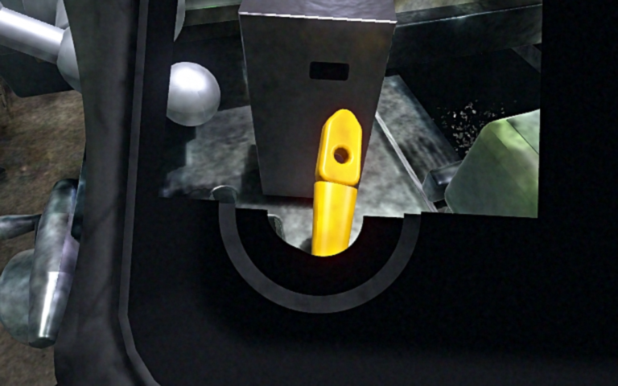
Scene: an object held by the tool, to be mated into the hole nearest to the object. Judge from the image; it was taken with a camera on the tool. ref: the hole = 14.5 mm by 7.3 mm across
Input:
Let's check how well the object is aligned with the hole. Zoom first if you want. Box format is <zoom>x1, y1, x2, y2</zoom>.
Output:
<zoom>250, 30, 540, 320</zoom>
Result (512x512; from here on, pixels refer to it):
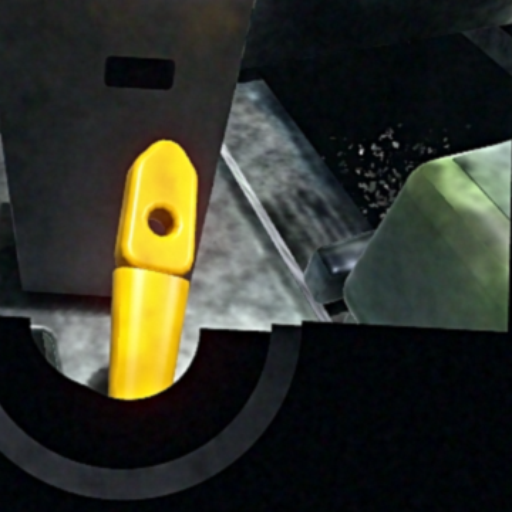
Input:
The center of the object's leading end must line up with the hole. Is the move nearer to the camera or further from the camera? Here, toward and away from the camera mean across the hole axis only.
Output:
nearer
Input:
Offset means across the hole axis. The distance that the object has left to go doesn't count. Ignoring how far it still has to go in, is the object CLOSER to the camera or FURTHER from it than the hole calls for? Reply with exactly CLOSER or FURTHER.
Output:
FURTHER
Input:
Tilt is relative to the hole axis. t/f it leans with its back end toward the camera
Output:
false
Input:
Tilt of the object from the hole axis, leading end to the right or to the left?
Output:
right
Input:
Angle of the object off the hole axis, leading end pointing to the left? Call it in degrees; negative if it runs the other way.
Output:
-4.4
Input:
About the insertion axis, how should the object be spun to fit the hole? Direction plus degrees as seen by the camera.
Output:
CCW 15.6°
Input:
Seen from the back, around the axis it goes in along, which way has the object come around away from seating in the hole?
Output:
Clockwise
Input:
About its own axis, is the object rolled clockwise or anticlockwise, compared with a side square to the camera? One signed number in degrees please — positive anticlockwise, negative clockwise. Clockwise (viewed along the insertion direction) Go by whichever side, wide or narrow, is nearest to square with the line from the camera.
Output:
-17.6
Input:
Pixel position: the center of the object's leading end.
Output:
(165, 146)
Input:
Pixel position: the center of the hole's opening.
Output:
(139, 73)
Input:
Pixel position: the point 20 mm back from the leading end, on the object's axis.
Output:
(155, 241)
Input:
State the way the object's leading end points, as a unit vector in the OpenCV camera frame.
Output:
[0.12, -0.95, 0.30]
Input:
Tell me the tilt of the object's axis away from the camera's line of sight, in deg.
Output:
58.9
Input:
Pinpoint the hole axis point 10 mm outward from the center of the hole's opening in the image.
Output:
(137, 103)
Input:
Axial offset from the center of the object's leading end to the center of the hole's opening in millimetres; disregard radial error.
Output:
18.5 mm
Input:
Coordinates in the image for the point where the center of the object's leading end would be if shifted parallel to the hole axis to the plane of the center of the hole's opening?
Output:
(165, 88)
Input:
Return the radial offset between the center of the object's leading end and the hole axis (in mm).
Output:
6.6
